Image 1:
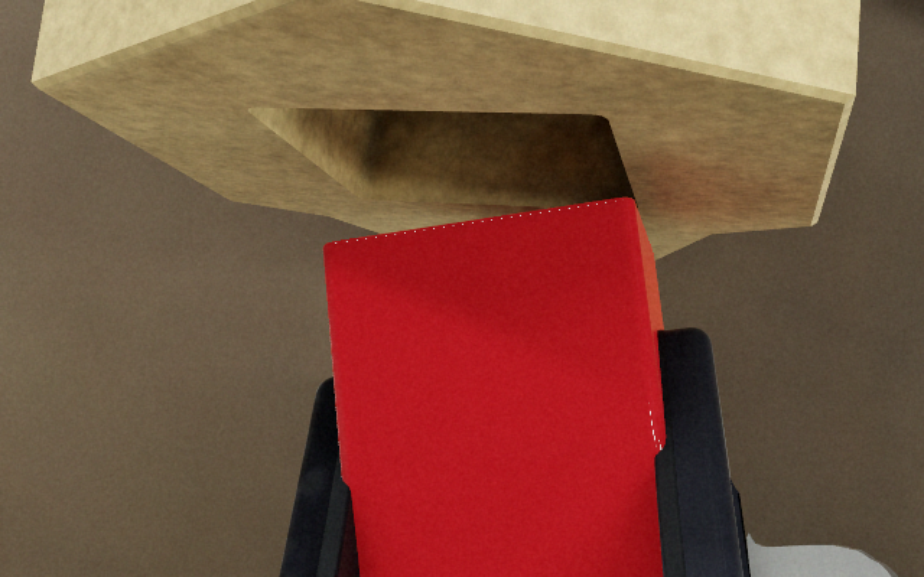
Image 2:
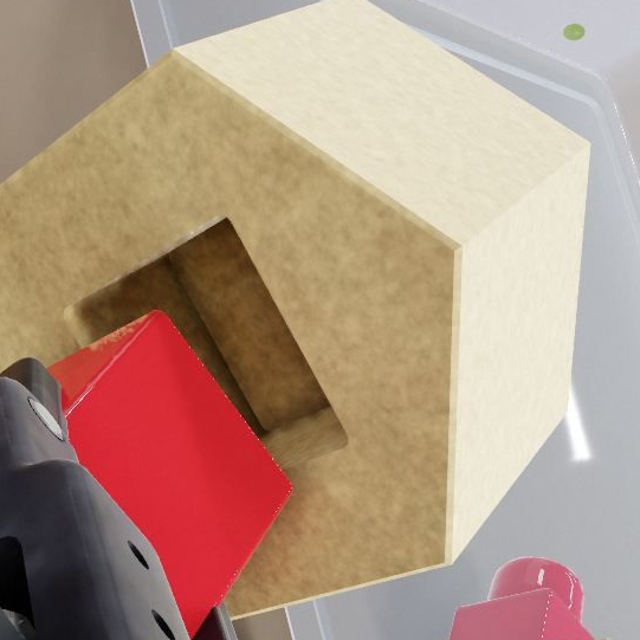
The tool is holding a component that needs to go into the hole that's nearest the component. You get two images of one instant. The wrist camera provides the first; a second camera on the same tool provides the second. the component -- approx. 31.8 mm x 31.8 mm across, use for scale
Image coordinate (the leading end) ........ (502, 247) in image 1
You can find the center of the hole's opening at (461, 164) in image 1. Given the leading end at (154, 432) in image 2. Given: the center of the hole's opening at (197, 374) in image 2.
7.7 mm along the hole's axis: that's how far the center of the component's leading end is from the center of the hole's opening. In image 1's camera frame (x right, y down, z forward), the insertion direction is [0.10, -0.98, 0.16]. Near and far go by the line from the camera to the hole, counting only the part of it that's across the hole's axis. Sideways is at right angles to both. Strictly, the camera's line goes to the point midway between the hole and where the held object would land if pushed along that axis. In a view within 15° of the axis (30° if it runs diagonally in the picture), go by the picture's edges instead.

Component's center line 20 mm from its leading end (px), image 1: (522, 426)
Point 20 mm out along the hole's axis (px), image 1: (442, 346)
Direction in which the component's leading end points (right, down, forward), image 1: [-0.10, -0.98, 0.16]
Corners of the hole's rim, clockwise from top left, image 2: (60, 311), (225, 211), (352, 444), (174, 509)
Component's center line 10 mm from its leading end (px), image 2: (119, 475)
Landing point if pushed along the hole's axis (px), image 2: (183, 411)
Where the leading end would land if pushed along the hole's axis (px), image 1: (508, 180)

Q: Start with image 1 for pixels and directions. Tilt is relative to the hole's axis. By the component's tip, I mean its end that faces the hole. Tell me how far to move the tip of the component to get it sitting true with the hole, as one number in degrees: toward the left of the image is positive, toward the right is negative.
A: -12°

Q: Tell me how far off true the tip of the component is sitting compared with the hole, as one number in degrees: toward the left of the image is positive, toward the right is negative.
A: 12°

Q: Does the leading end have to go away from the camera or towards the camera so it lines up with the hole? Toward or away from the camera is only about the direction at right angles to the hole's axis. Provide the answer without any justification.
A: Towards

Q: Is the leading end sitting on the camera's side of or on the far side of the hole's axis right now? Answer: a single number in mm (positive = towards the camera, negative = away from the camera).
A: -4.7

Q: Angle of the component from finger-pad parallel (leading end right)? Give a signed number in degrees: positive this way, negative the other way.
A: 1

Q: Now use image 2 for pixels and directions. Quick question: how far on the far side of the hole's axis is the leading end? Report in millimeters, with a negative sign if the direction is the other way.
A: 6.4

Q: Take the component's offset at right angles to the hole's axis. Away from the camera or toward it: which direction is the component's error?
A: Away from the camera.

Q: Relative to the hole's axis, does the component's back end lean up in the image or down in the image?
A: Down

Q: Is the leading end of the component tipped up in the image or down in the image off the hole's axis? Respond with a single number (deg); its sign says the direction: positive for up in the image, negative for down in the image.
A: 11

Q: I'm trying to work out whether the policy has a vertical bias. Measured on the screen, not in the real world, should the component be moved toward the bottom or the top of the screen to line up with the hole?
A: Top
